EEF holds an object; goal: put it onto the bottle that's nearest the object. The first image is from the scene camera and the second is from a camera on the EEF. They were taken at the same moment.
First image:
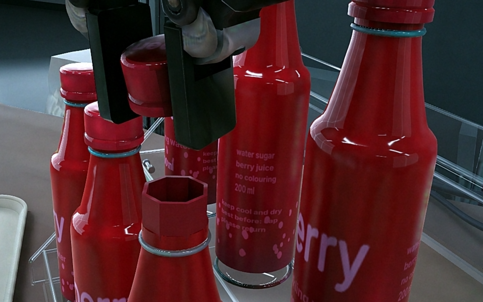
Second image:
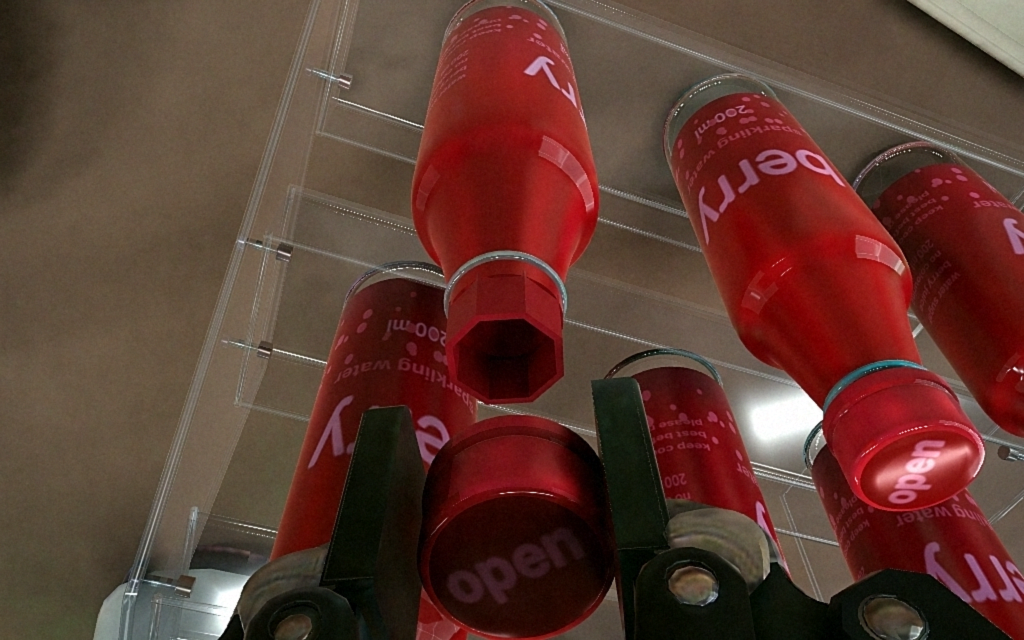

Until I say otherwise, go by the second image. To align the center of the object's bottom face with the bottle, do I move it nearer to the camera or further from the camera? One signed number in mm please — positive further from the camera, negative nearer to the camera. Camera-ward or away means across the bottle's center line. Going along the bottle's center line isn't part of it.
-0.4

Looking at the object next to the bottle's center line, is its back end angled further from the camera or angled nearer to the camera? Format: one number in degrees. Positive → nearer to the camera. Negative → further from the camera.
14

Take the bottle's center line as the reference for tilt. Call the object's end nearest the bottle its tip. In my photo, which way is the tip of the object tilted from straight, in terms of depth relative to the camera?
Away from the camera

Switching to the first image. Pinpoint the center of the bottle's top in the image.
[175, 189]

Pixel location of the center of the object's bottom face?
[173, 96]

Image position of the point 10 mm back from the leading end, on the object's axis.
[167, 68]

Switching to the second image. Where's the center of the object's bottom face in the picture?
[516, 495]

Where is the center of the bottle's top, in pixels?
[505, 360]

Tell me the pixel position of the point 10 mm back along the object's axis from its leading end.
[516, 535]

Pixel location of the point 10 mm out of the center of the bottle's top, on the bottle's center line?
[505, 395]

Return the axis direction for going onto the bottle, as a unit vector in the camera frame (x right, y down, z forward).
[-0.01, -0.59, 0.81]

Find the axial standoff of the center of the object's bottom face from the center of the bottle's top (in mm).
33.3 mm

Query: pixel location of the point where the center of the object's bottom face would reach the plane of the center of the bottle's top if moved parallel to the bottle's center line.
[514, 362]

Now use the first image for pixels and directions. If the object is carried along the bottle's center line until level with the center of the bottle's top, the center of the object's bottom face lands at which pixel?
[173, 187]

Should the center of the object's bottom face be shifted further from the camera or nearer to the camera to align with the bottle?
Nearer

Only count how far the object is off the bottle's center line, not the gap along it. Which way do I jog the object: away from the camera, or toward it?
toward
